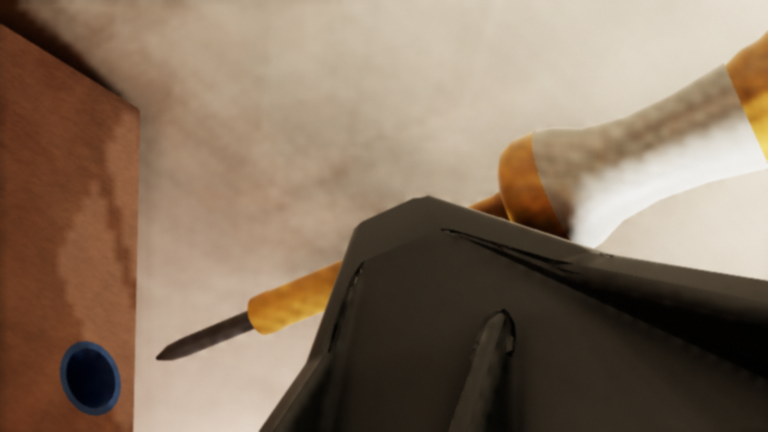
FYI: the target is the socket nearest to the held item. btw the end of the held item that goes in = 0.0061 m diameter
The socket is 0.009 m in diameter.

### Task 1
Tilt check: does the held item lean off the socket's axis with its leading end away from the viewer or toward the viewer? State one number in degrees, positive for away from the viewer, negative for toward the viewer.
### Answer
0
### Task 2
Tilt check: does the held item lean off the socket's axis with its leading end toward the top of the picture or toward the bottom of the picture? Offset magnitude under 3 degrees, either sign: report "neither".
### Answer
neither
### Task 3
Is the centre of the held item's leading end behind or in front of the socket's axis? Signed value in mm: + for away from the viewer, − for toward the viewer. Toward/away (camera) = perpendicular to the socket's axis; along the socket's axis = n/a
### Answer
+12.2
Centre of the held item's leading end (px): [157, 358]
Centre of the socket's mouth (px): [91, 377]
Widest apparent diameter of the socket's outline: 62 px
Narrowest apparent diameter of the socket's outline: 47 px
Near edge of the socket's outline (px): [68, 387]
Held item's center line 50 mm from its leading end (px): [429, 245]
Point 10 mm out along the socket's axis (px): [140, 357]
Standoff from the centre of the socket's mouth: 2.0 mm
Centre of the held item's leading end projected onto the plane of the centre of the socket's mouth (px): [148, 362]
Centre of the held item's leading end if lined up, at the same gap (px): [100, 373]
